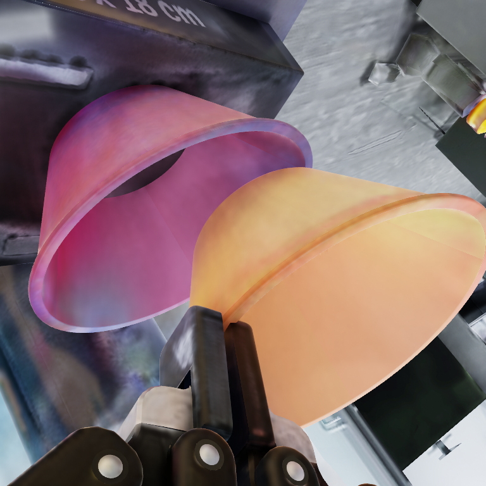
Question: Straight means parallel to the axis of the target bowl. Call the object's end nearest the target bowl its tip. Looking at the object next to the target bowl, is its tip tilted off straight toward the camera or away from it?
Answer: Its tip is tilted off away from the camera.
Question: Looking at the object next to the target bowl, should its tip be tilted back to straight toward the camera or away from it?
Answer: Its tip should be tilted back toward the camera.
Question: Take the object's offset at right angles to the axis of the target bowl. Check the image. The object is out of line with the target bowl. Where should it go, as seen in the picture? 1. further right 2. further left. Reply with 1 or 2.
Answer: 2
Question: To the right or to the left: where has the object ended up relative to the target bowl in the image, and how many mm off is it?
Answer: To the right, 28.0 mm
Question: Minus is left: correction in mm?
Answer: -28.0 mm
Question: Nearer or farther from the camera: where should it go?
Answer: nearer
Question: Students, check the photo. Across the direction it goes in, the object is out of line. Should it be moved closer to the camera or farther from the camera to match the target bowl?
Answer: Closer
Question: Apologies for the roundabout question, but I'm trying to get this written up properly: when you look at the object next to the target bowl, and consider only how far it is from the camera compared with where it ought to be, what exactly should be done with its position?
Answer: Move it closer to the camera
